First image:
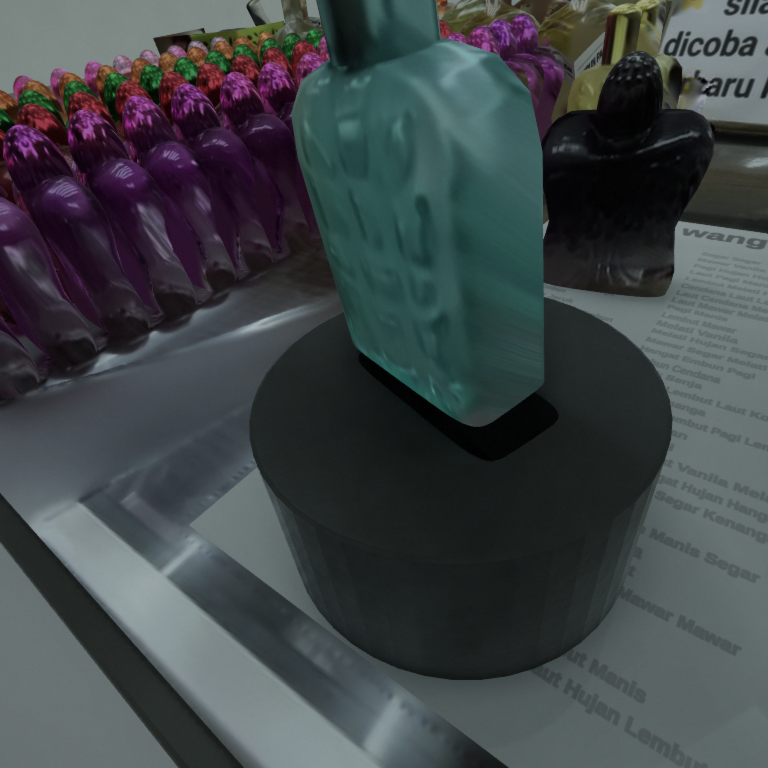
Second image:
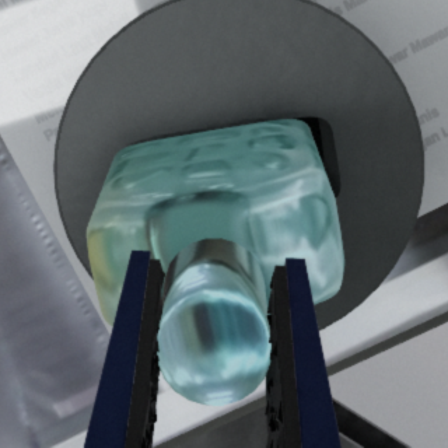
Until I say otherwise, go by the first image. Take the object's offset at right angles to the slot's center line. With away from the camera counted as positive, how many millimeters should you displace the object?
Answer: -6.3 mm
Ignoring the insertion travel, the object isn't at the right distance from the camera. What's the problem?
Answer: It's too far from the camera.
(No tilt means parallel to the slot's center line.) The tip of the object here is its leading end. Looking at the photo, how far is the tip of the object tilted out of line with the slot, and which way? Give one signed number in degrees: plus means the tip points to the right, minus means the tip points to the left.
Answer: 5°
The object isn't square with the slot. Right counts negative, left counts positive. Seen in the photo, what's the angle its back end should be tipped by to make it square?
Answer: -5°
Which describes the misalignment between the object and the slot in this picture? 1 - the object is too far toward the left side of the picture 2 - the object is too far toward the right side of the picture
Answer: 1
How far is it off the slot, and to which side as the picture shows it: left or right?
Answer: 2.3 mm to the left
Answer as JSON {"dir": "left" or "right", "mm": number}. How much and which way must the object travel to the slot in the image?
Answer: {"dir": "right", "mm": 2.3}
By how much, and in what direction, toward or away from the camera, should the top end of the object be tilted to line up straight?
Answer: 2° away from the camera
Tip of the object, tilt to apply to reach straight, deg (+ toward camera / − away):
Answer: 2°
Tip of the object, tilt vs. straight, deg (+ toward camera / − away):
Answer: -2°
